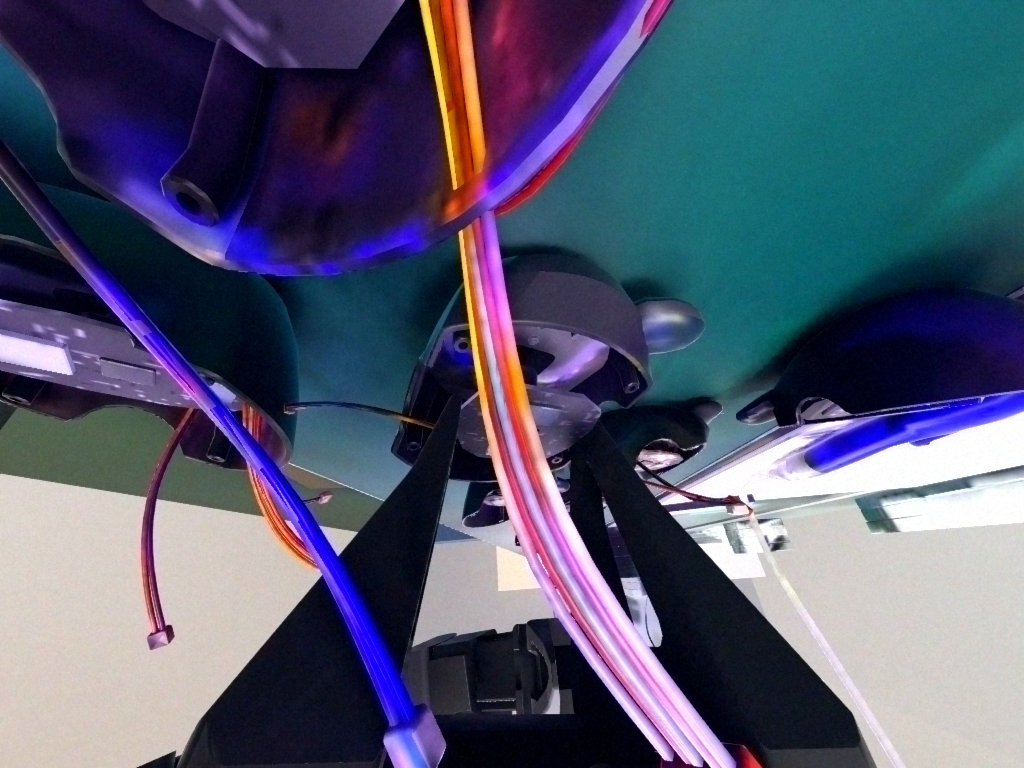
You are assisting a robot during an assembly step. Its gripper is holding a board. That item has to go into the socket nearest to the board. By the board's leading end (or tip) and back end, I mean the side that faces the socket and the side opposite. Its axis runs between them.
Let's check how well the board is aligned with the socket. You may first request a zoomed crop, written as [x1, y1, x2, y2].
[440, 300, 560, 420]
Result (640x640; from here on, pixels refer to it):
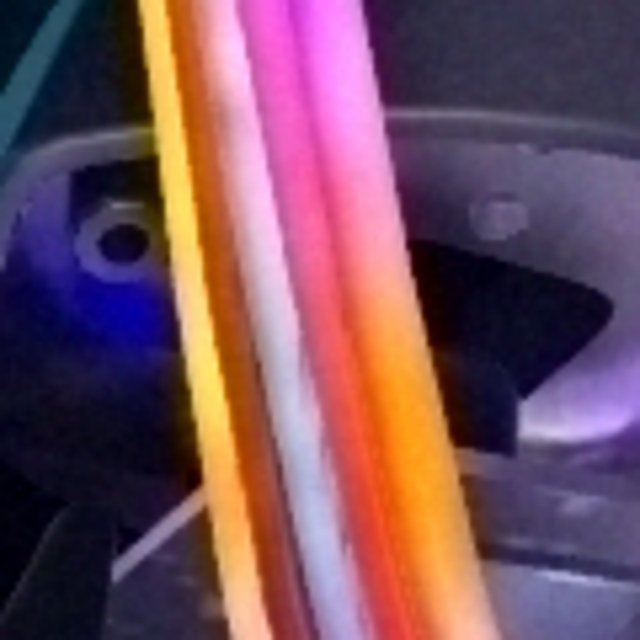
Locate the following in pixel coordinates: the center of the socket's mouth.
(432, 342)
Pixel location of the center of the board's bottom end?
(434, 380)
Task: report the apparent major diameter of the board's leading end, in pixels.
170 px
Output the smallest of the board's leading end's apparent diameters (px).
88 px
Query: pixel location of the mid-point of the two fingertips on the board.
(435, 615)
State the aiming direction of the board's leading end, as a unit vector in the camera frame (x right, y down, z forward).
[0.06, -0.87, 0.49]
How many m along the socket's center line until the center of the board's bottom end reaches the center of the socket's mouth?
0.003 m
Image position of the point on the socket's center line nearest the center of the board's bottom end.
(436, 381)
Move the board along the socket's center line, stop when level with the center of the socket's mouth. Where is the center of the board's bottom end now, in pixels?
(430, 342)
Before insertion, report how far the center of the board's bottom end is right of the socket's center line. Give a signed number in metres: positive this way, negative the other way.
0.000
